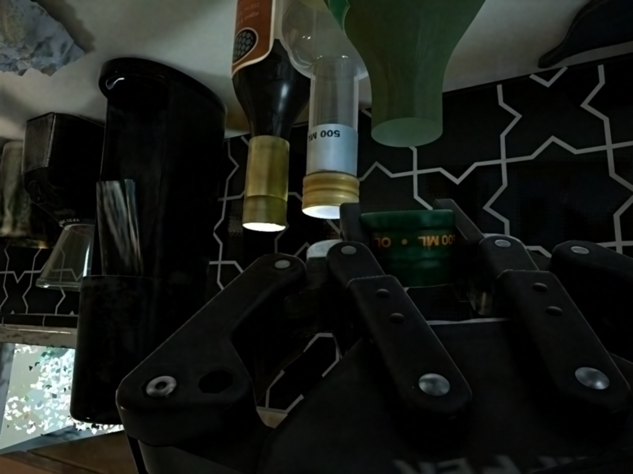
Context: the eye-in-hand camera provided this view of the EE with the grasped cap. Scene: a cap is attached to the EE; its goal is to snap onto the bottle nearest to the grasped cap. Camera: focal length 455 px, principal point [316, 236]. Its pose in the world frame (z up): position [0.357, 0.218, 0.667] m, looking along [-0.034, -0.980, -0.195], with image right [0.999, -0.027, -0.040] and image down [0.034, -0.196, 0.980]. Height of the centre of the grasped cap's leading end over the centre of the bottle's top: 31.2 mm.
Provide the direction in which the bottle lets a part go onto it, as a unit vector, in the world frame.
[0.00, 0.00, -1.00]
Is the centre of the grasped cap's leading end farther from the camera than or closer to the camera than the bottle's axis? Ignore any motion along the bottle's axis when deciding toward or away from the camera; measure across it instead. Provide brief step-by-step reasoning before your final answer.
Leading end at [405, 211], bottle at [406, 133]
Gap along the axis ≈ 31.2 mm
Pushed straight on, it lands at [406, 124]
Its miss has a component of 9.4 px closer to the camera
Scale that way ≈ 1.21 px/mm
Offset = 9.4 / 1.21 = 7.8 mm
So: Closer
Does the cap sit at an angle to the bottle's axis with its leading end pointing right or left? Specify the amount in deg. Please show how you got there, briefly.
Leading end at [405, 211]
20 mm back along its center line: [407, 272]
If it were straight, that would be at [405, 272]
The difference has a component of 2.2 px right
At about 3.12 px/mm, that's 2.2 / 3.12 = 0.7 mm
Its rear end leans asin(0.7 / 20) = 2° that way, so its leading end points left
So: Left, 2°
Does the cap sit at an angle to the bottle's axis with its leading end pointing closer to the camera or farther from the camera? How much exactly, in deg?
Closer, 13°
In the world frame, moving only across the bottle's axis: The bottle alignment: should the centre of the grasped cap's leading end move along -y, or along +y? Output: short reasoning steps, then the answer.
Move right ≈ 0.1 mm, along [0.99, 0.16, 0.00]
Move farther from the camera ≈ 7.7 mm, along [0.16, -0.99, 0.00]
y: 0.1 × 0.16 + 7.7 × -0.99 = -7.6 mm
So: -y
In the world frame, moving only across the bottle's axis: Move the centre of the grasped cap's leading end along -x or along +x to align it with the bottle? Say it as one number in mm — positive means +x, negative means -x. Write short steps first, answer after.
Move right ≈ 0.1 mm, along [0.99, 0.16, 0.00]
Move farther from the camera ≈ 7.7 mm, along [0.16, -0.99, 0.00]
x: 0.1 × 0.99 + 7.7 × 0.16 = 1.3 mm
So: 1.3
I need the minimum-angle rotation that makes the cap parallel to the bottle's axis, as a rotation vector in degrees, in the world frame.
[-13, -4, 0]
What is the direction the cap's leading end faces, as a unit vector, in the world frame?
[-0.07, 0.22, -0.97]
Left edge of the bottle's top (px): [370, 134]
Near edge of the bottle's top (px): [406, 117]
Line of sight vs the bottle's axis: 66°
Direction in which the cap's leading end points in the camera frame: [-0.04, -1.00, -0.02]
